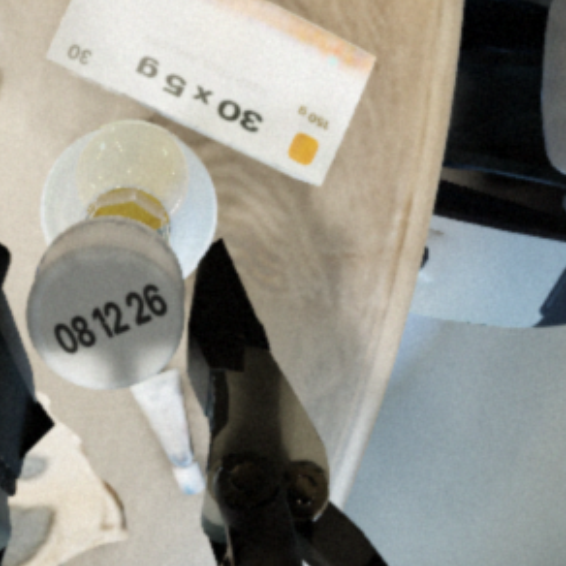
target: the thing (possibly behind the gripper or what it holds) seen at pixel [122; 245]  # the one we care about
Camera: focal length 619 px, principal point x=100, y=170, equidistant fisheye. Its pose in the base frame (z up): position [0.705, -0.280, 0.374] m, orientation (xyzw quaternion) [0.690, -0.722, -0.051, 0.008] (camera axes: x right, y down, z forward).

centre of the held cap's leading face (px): x=110, y=285
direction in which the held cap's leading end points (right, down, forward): [0.07, -0.15, 0.99]
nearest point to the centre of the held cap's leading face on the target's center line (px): x=119, y=273
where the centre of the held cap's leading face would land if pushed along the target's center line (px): x=115, y=255
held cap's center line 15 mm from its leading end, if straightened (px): x=106, y=305

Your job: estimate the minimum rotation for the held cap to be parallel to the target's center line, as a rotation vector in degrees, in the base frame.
[1, 4, 0]

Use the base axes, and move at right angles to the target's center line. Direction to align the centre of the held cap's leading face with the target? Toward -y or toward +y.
-y

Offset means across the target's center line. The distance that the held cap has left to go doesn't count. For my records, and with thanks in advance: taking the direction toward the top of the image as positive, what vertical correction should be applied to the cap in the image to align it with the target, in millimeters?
+2.6 mm

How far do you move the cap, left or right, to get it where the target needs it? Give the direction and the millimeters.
2.0 mm right

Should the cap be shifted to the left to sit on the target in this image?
No

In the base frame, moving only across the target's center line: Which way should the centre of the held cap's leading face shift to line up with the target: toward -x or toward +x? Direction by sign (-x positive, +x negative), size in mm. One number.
-2.5

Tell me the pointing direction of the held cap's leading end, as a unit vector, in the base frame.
[0.07, -0.01, -1.00]

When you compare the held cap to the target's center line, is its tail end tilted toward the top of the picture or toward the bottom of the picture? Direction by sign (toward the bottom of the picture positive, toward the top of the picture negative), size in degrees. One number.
+4
